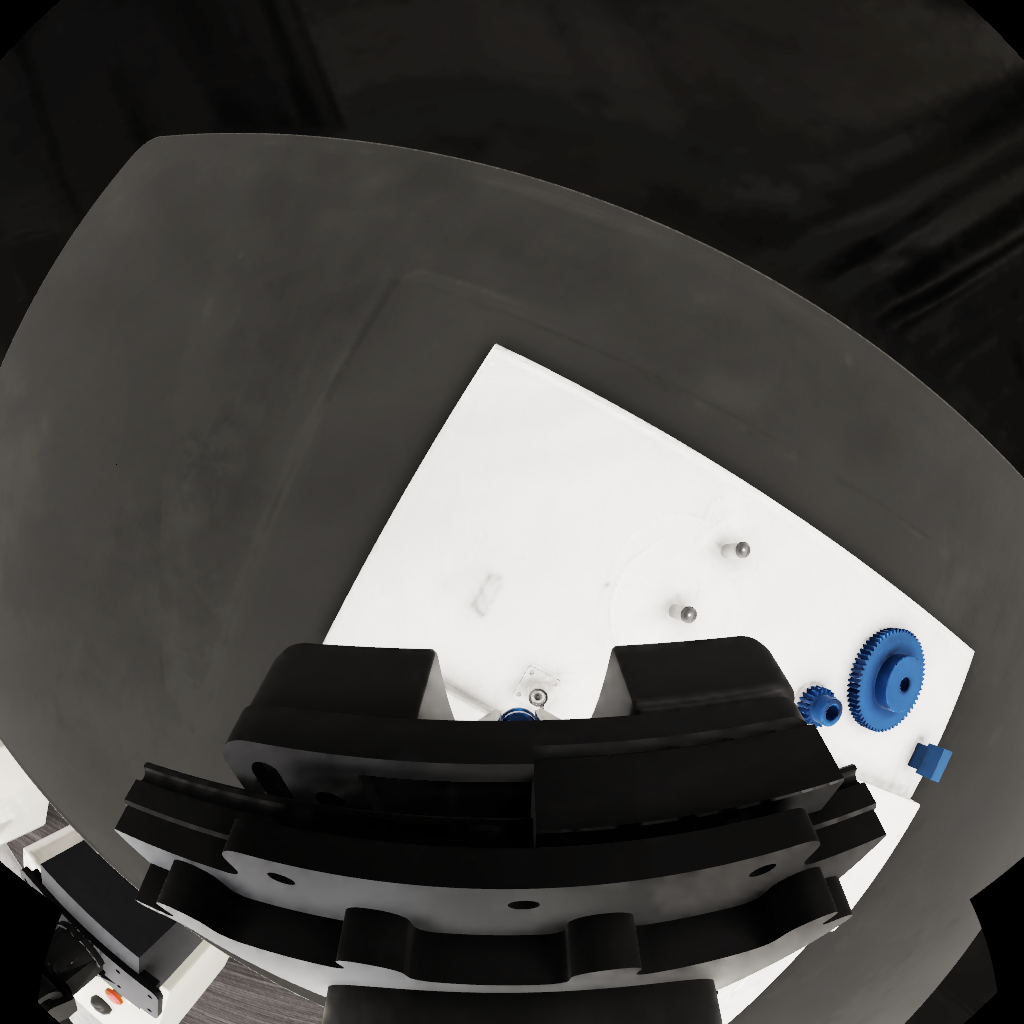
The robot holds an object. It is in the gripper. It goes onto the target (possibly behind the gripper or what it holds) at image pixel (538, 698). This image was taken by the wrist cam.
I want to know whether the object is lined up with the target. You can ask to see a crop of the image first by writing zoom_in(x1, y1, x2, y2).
zoom_in(490, 660, 590, 760)
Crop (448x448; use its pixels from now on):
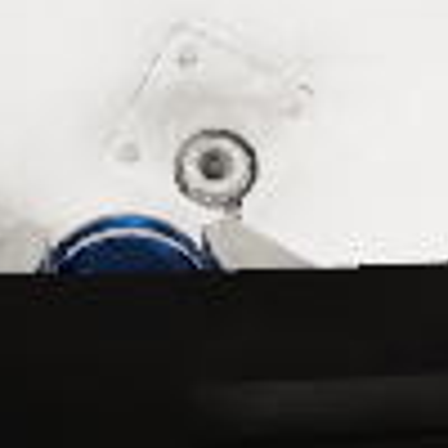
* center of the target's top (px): (216,170)
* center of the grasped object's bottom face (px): (126,297)
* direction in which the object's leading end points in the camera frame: [0.00, 0.33, 0.95]
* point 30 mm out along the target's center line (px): (232,265)
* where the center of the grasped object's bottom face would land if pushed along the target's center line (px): (125,175)
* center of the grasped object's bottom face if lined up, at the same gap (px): (236,290)
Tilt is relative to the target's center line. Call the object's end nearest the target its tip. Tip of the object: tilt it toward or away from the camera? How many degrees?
Toward, 12°
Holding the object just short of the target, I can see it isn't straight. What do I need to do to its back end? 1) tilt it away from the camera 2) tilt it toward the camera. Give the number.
1
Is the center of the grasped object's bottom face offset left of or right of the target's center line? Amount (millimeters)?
left, 8.9 mm
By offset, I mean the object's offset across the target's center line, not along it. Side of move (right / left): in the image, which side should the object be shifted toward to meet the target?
Right
